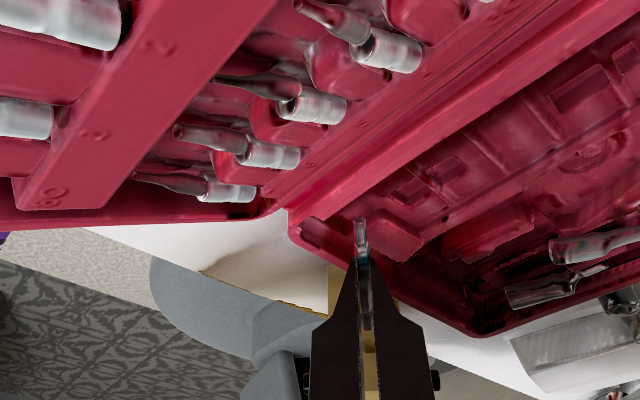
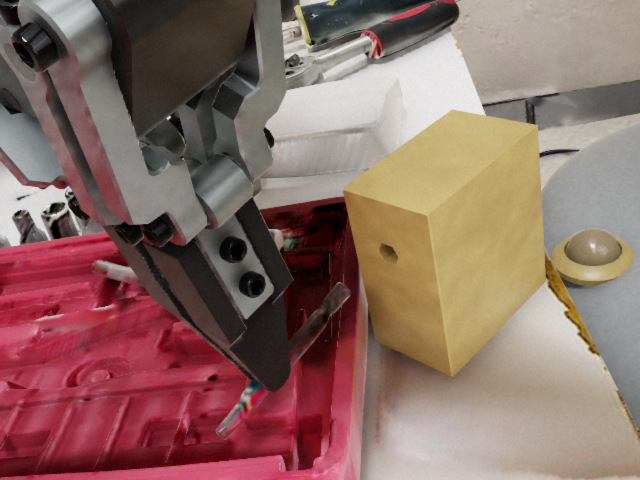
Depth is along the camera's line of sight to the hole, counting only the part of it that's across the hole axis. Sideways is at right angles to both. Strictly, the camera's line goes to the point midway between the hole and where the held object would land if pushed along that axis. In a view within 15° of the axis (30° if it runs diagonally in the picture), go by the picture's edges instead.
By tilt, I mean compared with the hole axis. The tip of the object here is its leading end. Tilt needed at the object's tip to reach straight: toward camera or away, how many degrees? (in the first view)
Away, 14°
